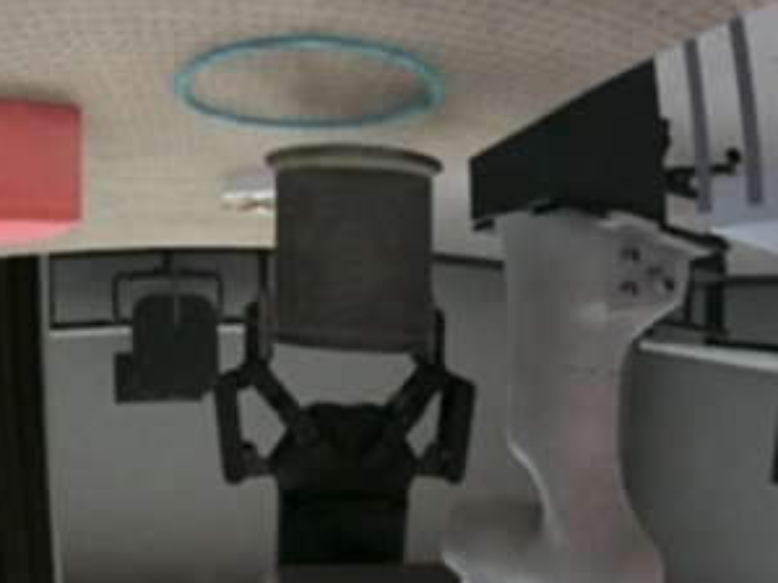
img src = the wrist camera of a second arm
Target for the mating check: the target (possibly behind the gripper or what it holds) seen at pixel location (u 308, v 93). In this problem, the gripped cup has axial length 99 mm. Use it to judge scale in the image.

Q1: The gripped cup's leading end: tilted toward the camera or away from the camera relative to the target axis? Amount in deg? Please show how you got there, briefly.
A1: If it were straight, the gripped cup would be seen about 74° from end-on
It's seen about 81° from end-on
Its back end leans 81 - 74 = 7° away from the camera, so its leading end points toward the camera
So: 7° toward

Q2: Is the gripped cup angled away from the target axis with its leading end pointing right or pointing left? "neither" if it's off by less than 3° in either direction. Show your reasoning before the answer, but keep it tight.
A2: Leading end at [353, 157]
50 mm back along its center line: [353, 251]
If it were straight, that would be at [355, 250]
The difference has a component of 2.3 px left
At about 1.96 px/mm, that's 2.3 / 1.96 = 1.2 mm
Its back end leans asin(1.2 / 50) = 1° that way, so its leading end points right
So: neither
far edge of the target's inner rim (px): [312, 129]
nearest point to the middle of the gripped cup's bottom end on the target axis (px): [309, 151]
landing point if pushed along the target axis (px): [351, 102]
